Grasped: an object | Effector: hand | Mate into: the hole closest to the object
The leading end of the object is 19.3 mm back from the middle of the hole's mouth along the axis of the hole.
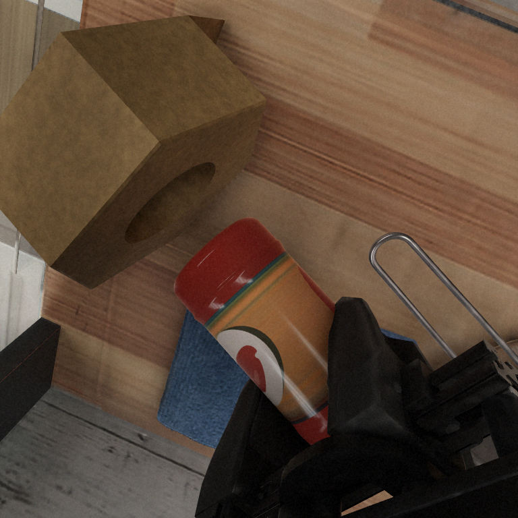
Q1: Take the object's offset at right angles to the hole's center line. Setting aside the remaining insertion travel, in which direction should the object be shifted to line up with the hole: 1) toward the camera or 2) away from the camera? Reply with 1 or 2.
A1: 2
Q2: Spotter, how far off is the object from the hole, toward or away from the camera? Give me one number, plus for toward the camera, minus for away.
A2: +2.6 mm
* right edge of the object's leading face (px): (249, 215)
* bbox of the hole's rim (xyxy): [124, 162, 215, 243]
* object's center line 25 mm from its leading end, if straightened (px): (265, 310)
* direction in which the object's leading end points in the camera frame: [-0.67, -0.74, 0.07]
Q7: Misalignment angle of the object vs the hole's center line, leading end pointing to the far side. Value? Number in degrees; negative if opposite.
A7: 1
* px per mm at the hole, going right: 3.2
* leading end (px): (210, 249)
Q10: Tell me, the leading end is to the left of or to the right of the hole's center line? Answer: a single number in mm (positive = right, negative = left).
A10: -0.4
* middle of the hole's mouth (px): (171, 204)
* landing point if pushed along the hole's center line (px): (169, 203)
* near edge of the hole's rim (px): (159, 190)
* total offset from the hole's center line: 2.7 mm
